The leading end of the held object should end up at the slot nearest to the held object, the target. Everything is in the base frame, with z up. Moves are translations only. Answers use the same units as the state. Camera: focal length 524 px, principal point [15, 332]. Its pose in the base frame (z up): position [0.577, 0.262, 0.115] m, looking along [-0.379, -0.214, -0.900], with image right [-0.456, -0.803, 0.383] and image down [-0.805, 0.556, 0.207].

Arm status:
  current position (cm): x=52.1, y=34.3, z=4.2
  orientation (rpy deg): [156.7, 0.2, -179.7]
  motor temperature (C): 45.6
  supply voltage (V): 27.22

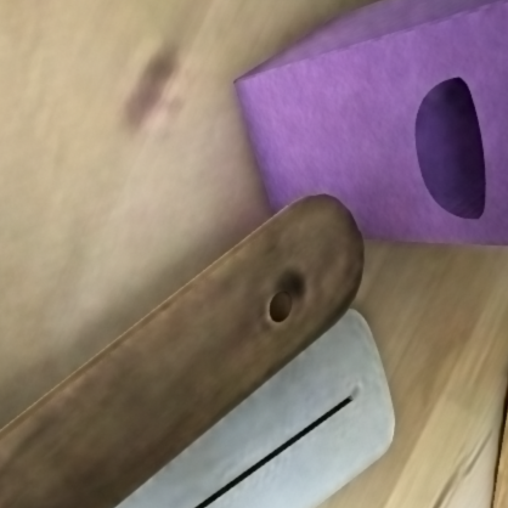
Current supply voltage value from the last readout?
27.22 V

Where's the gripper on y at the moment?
34.3 cm

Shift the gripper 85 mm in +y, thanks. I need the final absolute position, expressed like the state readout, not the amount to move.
x=52.1, y=42.8, z=4.2

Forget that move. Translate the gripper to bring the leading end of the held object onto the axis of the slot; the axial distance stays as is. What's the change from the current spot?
x=0.5, y=0.0, z=0.7
